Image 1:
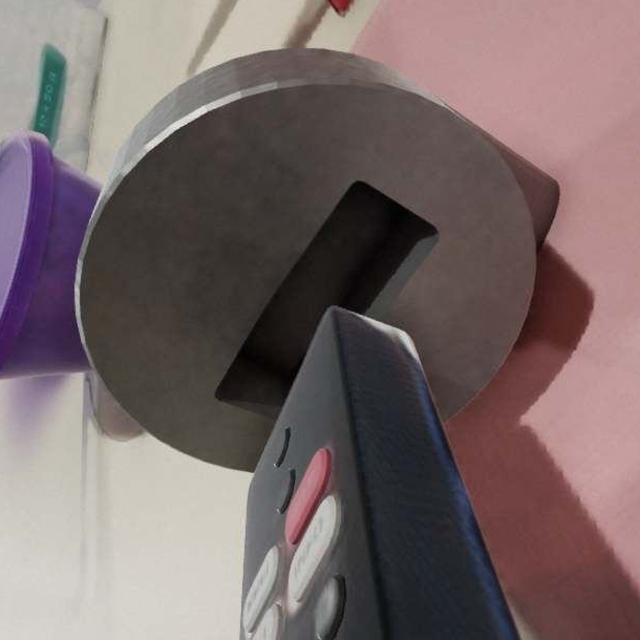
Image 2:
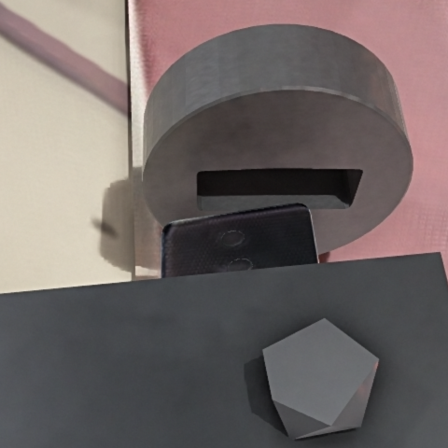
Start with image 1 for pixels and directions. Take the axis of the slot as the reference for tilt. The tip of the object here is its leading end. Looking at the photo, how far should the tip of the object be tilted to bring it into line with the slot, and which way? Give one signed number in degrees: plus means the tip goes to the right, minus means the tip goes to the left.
-5°

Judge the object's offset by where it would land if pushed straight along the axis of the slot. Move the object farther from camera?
No

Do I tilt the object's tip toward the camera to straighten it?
Yes.

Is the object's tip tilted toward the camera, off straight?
No.

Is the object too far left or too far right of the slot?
left

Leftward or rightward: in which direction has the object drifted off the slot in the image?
Leftward

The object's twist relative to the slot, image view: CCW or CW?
CCW

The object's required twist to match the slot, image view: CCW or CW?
CW

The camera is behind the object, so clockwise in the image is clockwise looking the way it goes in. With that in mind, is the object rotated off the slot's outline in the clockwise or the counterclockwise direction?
It's rotated off in the counterclockwise direction.
